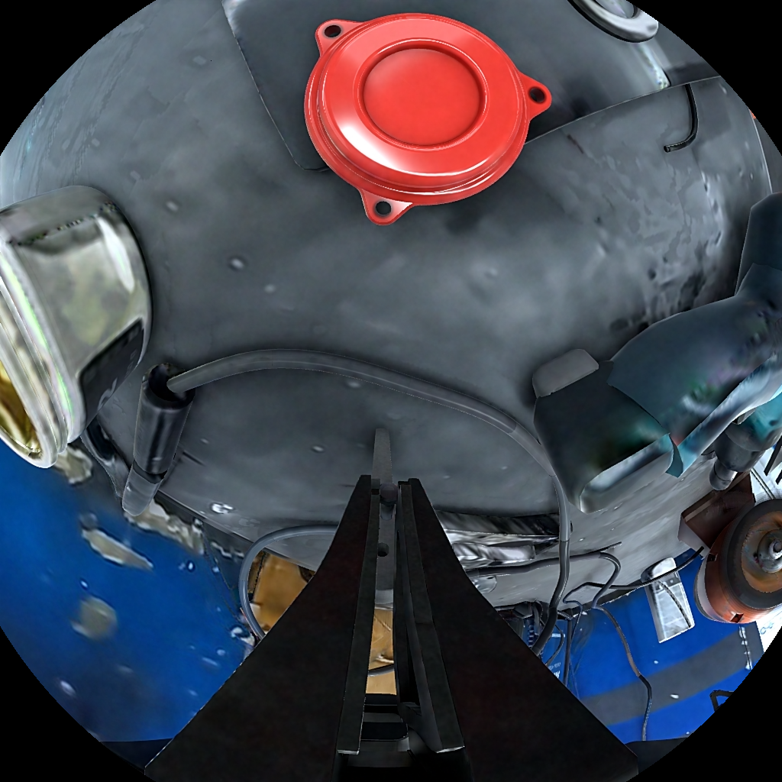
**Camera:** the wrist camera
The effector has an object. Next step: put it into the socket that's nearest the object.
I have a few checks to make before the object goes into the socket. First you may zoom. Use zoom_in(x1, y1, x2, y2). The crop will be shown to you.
zoom_in(310, 480, 440, 610)
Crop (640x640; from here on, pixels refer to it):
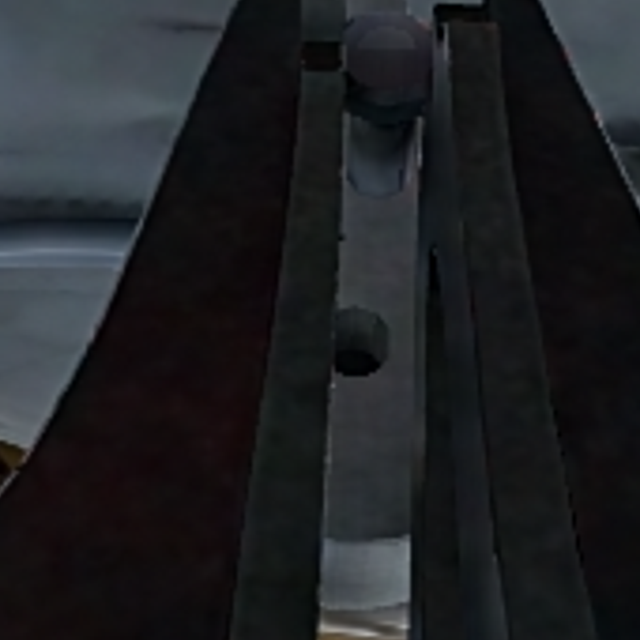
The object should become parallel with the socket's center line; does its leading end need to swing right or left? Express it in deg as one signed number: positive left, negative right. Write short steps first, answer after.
Leading end at (378, 175)
10 mm back along its center line: (384, 80)
If it were straight, that would be at (385, 89)
The difference has a component of 2.2 px left
At about 18.07 px/mm, that's 2.2 / 18.07 = 0.1 mm
Its rear end leans asin(0.1 / 10) = 1° that way, so its leading end points right
Answer: 1
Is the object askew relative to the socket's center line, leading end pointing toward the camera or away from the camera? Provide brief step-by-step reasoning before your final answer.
If it were straight, the object would be seen about 29° from end-on
It's seen about 33° from end-on
Its rear end leans 33 - 29 = 4° away from the camera, so its leading end points toward the camera
Answer: toward
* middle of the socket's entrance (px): (354, 341)
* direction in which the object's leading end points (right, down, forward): [-0.04, 0.82, 0.57]
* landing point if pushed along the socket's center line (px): (363, 340)
